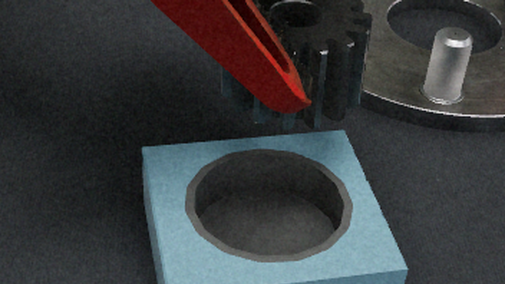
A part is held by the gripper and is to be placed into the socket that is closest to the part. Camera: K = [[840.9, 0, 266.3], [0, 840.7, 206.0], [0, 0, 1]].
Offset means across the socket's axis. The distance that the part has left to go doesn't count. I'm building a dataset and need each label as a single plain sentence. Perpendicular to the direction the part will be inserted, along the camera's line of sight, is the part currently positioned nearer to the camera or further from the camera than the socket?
It is positioned further from the camera.
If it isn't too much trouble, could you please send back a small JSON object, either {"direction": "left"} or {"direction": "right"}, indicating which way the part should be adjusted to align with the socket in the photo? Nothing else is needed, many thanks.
{"direction": "left"}
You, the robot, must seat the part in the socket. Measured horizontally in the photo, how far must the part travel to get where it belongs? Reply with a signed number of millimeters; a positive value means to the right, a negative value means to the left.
-3.4 mm
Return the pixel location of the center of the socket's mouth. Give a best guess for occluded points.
(269, 201)
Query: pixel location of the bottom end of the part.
(291, 88)
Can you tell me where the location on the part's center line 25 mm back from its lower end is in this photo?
(296, 13)
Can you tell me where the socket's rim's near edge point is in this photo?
(263, 255)
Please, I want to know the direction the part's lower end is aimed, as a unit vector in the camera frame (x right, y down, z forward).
[-0.05, 0.74, 0.67]
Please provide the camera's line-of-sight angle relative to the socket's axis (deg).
48°
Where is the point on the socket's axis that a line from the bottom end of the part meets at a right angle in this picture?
(275, 134)
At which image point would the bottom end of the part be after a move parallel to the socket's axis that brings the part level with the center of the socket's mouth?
(284, 154)
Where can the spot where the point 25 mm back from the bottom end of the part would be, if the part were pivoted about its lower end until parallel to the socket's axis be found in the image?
(298, 14)
